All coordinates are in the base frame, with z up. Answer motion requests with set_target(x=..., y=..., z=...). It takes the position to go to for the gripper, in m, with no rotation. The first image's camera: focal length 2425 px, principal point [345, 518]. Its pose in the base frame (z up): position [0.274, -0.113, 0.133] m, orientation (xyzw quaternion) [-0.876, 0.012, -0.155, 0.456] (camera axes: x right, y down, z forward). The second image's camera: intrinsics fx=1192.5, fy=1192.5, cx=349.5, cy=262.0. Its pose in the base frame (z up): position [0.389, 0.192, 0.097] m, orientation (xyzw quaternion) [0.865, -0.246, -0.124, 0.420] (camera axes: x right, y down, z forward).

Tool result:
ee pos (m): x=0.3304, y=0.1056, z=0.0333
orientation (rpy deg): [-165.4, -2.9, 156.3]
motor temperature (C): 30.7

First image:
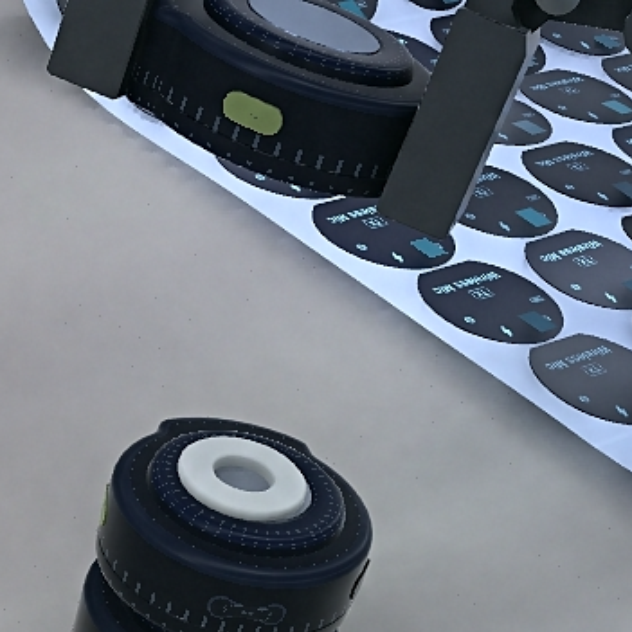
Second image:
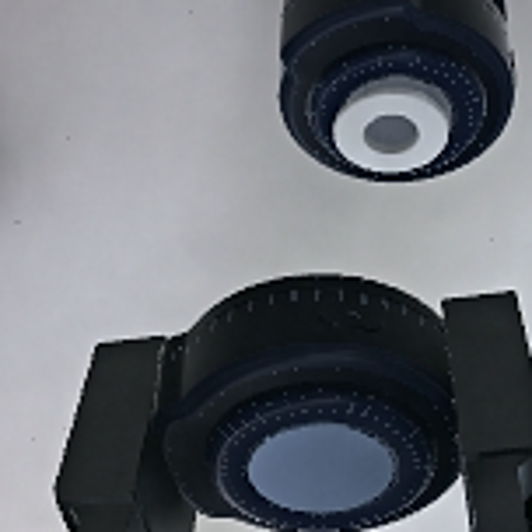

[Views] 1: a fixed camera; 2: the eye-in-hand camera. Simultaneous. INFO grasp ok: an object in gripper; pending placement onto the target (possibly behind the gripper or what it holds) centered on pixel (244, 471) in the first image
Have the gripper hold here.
set_target(x=0.3304, y=0.1056, z=0.0333)

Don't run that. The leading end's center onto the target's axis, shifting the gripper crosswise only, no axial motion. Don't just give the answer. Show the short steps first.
Now at x=0.3304, y=0.1056, z=0.0333
Move by x=0.0058, y=-0.0071, z=0.0000
x: 0.3304 + 0.0058 = 0.3362
y: 0.1056 - 0.0071 = 0.0985
z: 0.0333 + 0.0000 = 0.0333
Final answer: set_target(x=0.3362, y=0.0985, z=0.0333)

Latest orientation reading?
[-165.4, -2.9, 156.3]
